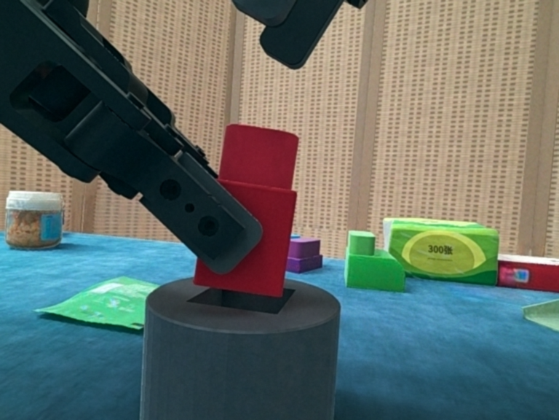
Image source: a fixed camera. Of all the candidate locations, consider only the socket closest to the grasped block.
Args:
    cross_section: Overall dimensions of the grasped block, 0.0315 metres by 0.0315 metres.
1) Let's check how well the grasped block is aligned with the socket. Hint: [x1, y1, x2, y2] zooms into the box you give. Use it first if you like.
[60, 100, 370, 410]
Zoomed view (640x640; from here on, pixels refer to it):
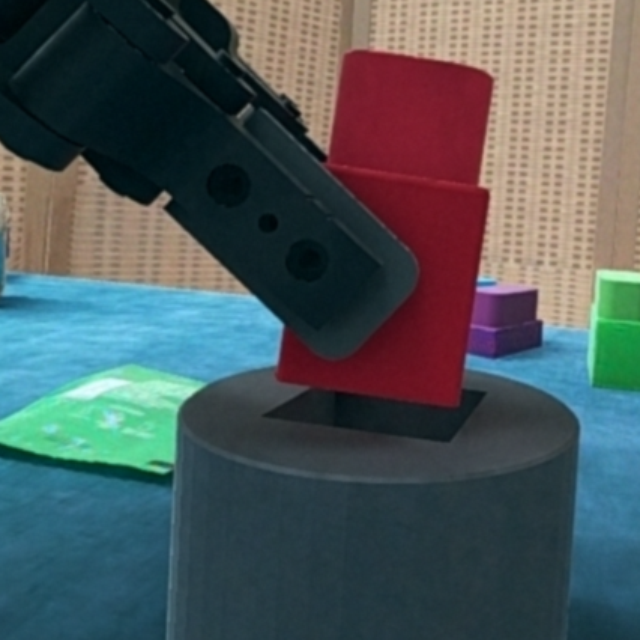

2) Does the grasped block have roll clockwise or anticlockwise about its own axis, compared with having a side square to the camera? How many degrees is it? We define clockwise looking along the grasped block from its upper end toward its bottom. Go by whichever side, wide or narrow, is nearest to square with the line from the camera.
4 degrees clockwise

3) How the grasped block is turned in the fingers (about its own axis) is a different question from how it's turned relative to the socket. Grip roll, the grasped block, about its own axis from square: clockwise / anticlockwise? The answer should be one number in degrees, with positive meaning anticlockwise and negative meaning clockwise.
-1

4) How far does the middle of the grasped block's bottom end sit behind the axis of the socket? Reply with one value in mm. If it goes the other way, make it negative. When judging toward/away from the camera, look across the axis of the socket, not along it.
-2.8

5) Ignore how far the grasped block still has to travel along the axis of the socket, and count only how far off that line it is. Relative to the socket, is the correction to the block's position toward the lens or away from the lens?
Away from the lens

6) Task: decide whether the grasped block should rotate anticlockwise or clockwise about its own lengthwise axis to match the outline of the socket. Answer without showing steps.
clockwise

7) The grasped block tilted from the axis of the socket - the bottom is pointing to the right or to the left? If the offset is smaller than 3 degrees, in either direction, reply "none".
left
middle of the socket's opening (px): (384, 403)
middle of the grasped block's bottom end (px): (375, 374)
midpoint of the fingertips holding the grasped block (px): (364, 278)
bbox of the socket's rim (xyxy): [259, 373, 487, 443]
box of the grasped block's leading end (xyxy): [273, 347, 458, 408]
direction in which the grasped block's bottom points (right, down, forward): [-0.15, 0.99, 0.01]
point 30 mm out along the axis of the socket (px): (393, 249)
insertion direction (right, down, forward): [-0.06, 1.00, 0.03]
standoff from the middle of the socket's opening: 6.2 mm
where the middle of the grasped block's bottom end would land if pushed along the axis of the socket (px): (373, 406)
